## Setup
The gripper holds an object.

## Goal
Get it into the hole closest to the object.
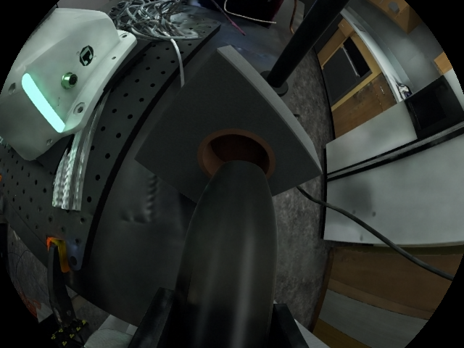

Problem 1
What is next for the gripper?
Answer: Swing the object's back end 9° towards the camera, pivoting on its leading end. Shift the object 4 mm left. Then guide it straight in.
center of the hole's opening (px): (235, 163)
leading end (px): (241, 173)
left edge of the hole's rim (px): (202, 157)
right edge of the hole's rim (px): (268, 169)
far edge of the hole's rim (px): (231, 184)
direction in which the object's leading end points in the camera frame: [0.14, -0.81, 0.56]
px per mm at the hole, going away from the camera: 1.3
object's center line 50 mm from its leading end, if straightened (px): (223, 273)
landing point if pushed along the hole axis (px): (242, 164)
